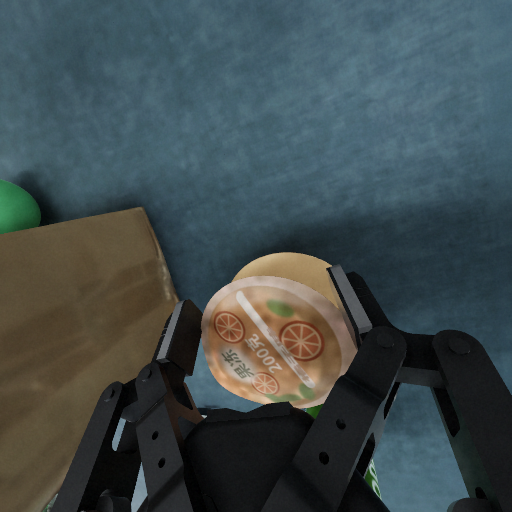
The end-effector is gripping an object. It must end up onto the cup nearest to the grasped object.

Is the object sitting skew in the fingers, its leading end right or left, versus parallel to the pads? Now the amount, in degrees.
Can't tell exactly from this view: somewhere between 8 degrees left and 42 degrees right. A closer look or another angle would help.
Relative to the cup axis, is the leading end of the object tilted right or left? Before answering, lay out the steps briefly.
Leading end at (268, 350)
10 mm back along its center line: (264, 363)
If it were straight, that would be at (265, 363)
The difference has a component of 0.5 px left
At about 1.86 px/mm, that's 0.5 / 1.86 = 0.3 mm
Its tail end leans asin(0.3 / 10) = 2° that way, so its leading end points right
Answer: Right
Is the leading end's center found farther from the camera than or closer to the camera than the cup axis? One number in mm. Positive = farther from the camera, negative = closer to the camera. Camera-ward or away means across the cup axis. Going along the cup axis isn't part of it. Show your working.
Leading end at (268, 350), cup at (286, 320)
Gap along the axis ≈ 24.7 mm
Pushed straight on, it lands at (275, 325)
Its miss has a component of 7.4 px farther from the camera
Scale that way ≈ 1.23 px/mm
Offset = 7.4 / 1.23 = 6.0 mm
Answer: +6.0
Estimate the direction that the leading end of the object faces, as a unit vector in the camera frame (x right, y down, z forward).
[0.27, -0.31, 0.91]
